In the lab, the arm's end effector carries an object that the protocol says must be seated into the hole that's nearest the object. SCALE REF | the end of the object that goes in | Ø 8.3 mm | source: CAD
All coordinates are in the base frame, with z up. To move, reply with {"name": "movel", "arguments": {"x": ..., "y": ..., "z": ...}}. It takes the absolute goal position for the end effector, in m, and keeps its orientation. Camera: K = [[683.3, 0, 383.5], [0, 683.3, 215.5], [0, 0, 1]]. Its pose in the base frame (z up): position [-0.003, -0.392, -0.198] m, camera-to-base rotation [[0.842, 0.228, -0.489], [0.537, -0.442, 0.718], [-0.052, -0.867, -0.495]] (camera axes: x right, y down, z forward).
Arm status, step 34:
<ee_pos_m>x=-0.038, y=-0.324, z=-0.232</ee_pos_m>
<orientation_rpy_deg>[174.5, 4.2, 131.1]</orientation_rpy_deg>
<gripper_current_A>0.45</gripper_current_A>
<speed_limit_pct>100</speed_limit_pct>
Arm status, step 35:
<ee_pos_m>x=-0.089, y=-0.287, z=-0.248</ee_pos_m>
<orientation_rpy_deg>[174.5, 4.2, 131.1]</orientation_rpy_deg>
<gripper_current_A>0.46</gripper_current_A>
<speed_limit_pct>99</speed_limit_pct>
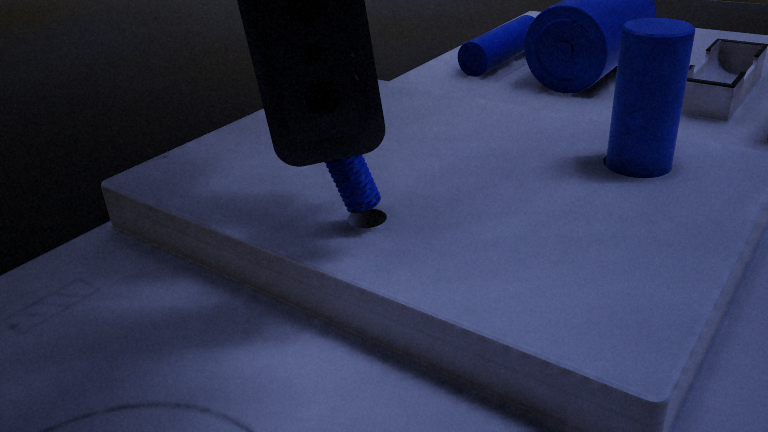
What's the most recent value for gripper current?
0.46 A
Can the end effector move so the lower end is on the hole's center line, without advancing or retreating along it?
{"name": "movel", "arguments": {"x": -0.091, "y": -0.284, "z": -0.248}}
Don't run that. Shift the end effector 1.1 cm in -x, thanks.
{"name": "movel", "arguments": {"x": -0.100, "y": -0.287, "z": -0.248}}
